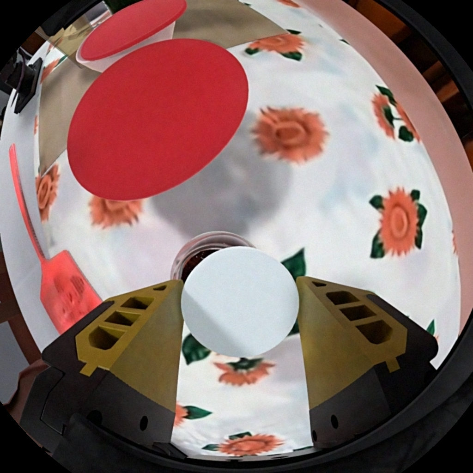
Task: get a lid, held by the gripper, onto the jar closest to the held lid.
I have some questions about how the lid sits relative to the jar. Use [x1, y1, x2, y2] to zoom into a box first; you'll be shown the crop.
[150, 140, 410, 400]
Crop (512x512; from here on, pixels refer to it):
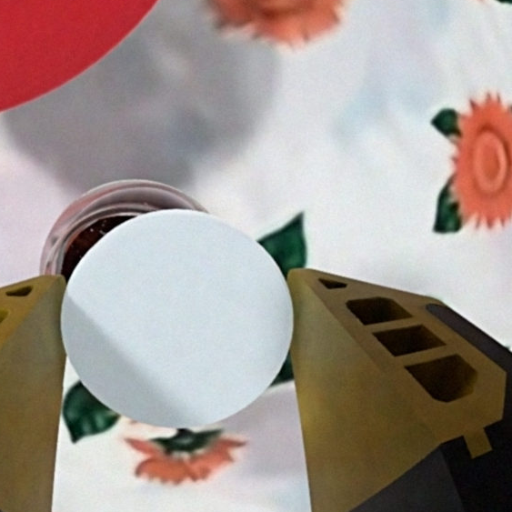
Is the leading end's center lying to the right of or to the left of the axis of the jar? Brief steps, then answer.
Leading end at (177, 317), jar at (126, 297)
Gap along the axis ≈ 9.7 mm
Pushed straight on, it lands at (177, 306)
Its miss has a component of 51.5 px to the right
Scale that way ≈ 3.53 px/mm
Offset = 51.5 / 3.53 = 14.6 mm
Answer: Right
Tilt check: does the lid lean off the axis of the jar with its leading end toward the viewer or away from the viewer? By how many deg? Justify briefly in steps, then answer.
Leading end at (177, 317)
10 mm back along its center line: (177, 331)
If it were straight, that would be at (176, 331)
The difference has a component of 0.4 px toward the viewer
At about 3.9 px/mm, that's 0.4 / 3.9 = 0.1 mm
Its tail end leans asin(0.1 / 10) = 1° that way, so its leading end points away from the viewer
Answer: 1 deg away
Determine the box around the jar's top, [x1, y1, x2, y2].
[41, 207, 217, 376]
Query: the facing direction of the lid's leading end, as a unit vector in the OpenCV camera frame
[0.01, -0.01, 1.00]
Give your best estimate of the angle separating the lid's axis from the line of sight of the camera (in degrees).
19
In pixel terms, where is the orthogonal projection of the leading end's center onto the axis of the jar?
(121, 307)
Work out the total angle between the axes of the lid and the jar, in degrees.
1
